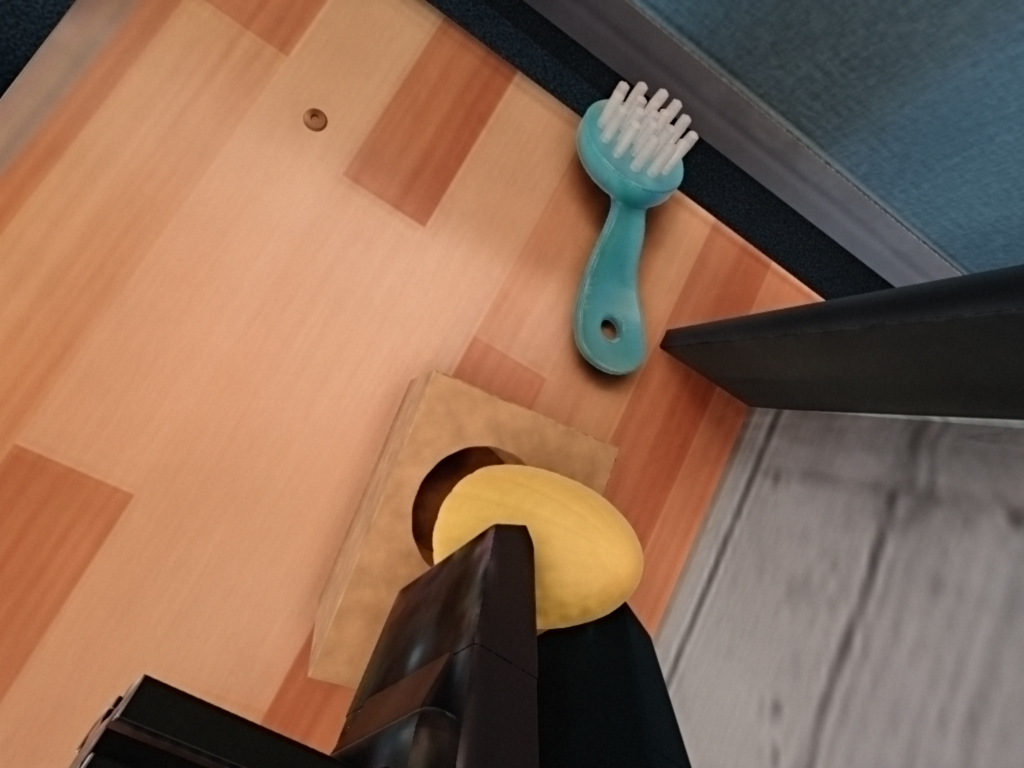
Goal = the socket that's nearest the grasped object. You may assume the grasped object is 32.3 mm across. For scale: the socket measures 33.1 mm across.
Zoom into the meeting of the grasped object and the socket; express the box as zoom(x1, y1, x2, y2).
zoom(280, 360, 630, 710)
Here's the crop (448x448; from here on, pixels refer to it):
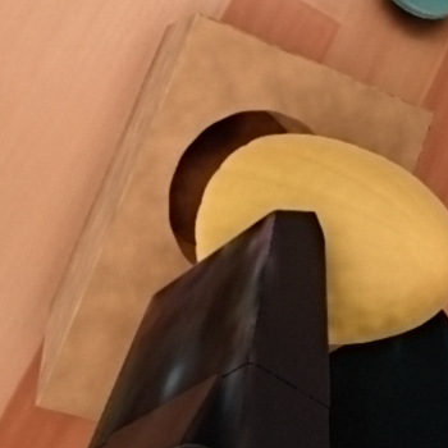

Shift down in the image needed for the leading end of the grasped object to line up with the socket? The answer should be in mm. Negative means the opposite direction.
-3.2

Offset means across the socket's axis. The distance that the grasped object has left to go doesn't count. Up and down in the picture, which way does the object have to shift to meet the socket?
Up

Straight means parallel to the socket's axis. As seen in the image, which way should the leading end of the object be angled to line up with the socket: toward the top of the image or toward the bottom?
top

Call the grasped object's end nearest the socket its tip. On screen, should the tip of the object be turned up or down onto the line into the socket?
up

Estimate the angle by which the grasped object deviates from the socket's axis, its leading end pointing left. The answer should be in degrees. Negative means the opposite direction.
+11.5

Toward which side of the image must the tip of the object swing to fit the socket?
Right

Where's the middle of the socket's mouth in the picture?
(257, 198)

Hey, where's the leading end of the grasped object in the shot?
(282, 228)

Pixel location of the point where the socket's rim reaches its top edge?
(257, 109)

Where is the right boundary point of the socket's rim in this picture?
(339, 193)

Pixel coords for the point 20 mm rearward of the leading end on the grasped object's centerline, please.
(345, 241)

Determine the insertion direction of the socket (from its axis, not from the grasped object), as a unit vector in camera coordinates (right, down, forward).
[-0.30, 0.05, 0.95]

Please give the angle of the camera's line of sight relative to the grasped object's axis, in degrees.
28.4

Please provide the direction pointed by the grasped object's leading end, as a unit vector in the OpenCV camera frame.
[-0.49, 0.16, 0.86]

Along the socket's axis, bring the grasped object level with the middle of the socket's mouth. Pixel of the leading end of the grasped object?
(266, 215)

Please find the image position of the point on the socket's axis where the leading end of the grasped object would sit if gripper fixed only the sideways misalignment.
(272, 210)

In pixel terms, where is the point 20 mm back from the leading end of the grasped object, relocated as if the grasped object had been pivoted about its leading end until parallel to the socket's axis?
(321, 261)
